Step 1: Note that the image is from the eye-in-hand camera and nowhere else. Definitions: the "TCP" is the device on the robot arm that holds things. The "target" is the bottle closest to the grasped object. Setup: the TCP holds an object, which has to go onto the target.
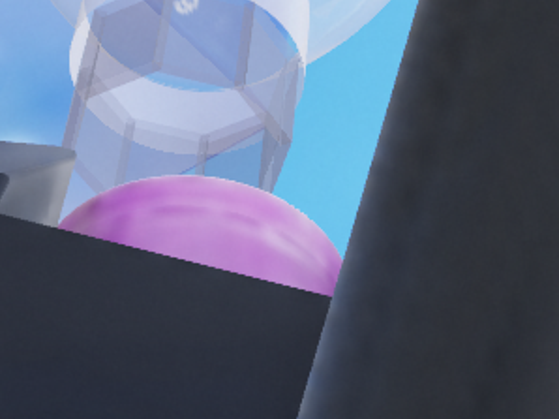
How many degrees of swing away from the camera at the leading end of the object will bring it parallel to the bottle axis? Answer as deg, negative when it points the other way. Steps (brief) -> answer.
If it were straight, the object would be seen about 50° from end-on
It's seen about 45° from end-on
Its back end leans 50 - 45 = 5° towards the camera, so its leading end points away from the camera
So: -5
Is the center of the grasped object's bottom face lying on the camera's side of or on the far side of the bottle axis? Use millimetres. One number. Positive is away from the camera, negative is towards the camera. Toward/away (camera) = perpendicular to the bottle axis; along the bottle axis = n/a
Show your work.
Leading end at (194, 291), bottle at (175, 148)
Gap along the axis ≈ 20.7 mm
Pushed straight on, it lands at (215, 138)
Its miss has a component of 14.5 px towards the camera
Scale that way ≈ 6.66 px/mm
Offset = 14.5 / 6.66 = 2.2 mm
So: -2.2
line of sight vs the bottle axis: 46°
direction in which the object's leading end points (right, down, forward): [0.00, -0.60, 0.80]
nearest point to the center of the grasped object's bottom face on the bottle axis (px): (151, 300)
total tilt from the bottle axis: 5°
